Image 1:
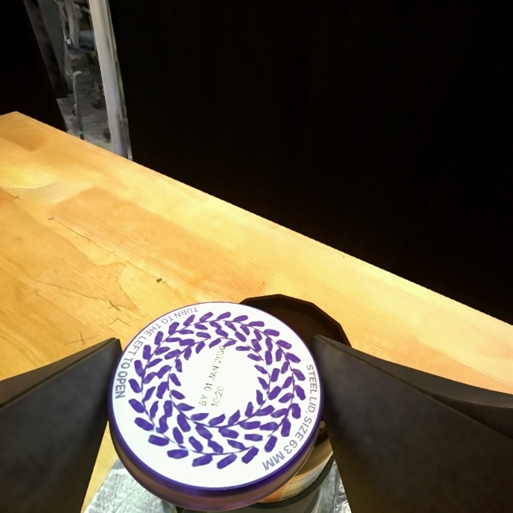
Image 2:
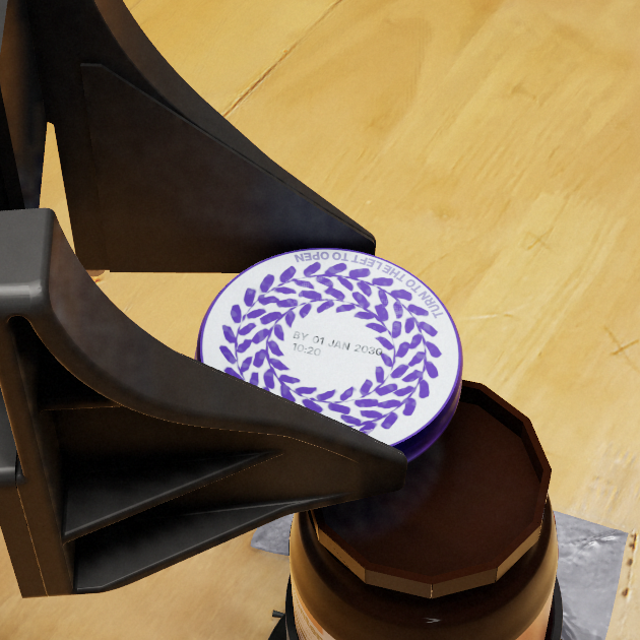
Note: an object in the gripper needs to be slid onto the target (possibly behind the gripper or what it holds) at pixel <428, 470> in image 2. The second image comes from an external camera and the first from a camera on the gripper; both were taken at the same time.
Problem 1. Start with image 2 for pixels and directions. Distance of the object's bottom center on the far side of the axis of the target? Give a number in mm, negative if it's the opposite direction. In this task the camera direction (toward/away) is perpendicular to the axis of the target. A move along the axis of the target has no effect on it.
23.0

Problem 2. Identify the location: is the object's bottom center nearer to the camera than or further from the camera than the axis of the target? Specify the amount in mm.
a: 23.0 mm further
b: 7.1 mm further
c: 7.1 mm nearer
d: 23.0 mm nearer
a

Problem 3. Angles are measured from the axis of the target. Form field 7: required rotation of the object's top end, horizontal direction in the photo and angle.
Left, 6°

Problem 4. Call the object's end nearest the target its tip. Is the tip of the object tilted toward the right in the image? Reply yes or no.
no

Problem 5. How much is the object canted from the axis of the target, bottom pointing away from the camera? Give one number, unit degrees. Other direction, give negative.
1

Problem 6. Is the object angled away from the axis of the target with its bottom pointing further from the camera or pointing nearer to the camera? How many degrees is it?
1° further
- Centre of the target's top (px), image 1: (281, 350)
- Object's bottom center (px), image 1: (218, 391)
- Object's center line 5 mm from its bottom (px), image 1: (219, 382)
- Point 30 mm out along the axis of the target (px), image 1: (292, 302)
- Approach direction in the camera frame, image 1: [-0.08, 0.73, 0.68]
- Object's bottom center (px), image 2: (328, 367)
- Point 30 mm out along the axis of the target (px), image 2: (431, 397)
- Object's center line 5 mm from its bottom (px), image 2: (330, 355)
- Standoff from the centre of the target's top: 11.6 mm
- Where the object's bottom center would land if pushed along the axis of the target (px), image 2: (330, 395)
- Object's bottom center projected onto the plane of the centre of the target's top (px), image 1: (218, 407)
